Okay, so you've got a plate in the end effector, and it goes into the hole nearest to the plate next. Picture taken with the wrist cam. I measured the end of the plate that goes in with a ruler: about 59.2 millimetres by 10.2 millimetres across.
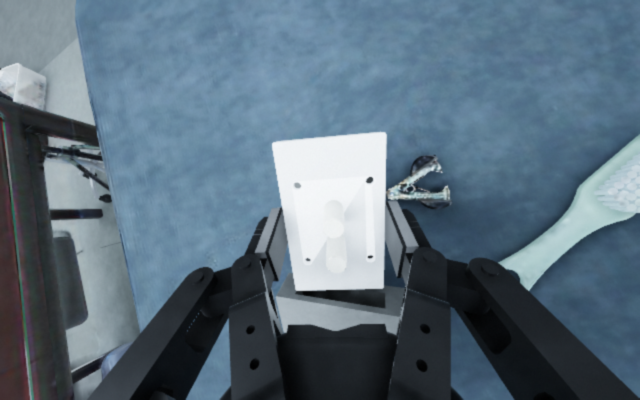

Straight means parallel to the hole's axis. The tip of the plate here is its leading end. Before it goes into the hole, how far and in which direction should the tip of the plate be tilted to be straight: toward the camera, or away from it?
4° away from the camera

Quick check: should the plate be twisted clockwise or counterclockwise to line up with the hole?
clockwise

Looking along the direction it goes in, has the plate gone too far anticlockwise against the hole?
Yes

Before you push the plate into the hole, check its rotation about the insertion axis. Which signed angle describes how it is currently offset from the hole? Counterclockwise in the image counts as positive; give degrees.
+12°

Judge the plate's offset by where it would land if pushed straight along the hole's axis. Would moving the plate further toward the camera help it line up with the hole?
Yes
